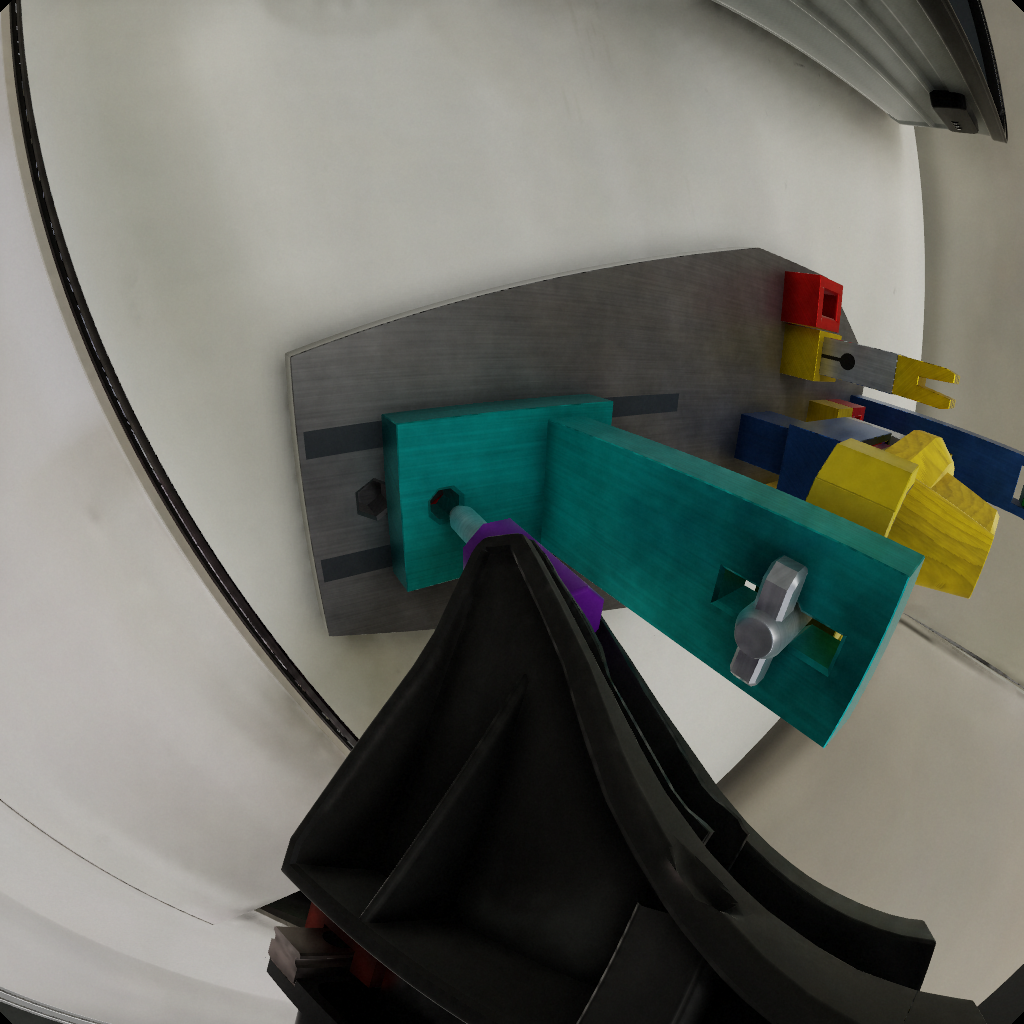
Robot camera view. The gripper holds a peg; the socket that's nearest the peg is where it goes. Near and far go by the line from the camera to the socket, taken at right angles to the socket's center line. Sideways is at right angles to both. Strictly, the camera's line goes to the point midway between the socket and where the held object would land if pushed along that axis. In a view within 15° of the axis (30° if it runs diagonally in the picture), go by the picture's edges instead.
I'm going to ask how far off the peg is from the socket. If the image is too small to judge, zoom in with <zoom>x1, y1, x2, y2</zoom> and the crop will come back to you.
<zoom>410, 460, 520, 570</zoom>
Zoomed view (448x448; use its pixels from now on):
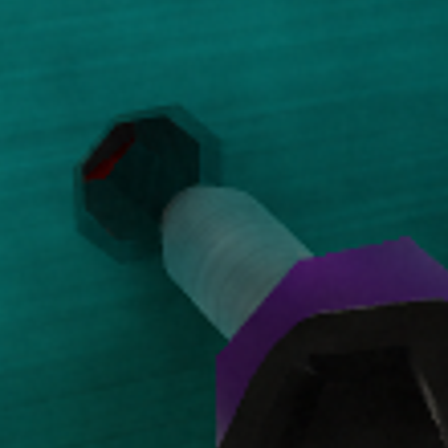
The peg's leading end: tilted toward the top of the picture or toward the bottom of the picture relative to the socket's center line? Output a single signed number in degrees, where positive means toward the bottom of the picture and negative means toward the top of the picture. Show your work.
Leading end at (192,217)
10 mm back along its center line: (252,278)
If it were straight, that would be at (257,271)
The difference has a component of 8.7 px toward the bottom of the picture
At about 14.83 px/mm, that's 8.7 / 14.83 = 0.6 mm
Its rear end leans asin(0.6 / 10) = 3° that way, so its leading end points toward the top of the picture
Answer: -3
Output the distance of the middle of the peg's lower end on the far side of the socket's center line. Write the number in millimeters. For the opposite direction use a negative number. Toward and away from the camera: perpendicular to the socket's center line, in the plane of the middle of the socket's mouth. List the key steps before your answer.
Leading end at (192,217), socket at (149,183)
Gap along the axis ≈ 2.1 mm
Pushed straight in, it lands at (180,206)
Its miss has a component of 38.3 px further from the camera
Scale that way ≈ 11.6 px/mm
Offset = 38.3 / 11.6 = 3.3 mm
Answer: 3.3
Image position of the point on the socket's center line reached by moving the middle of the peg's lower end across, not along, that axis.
(161,194)
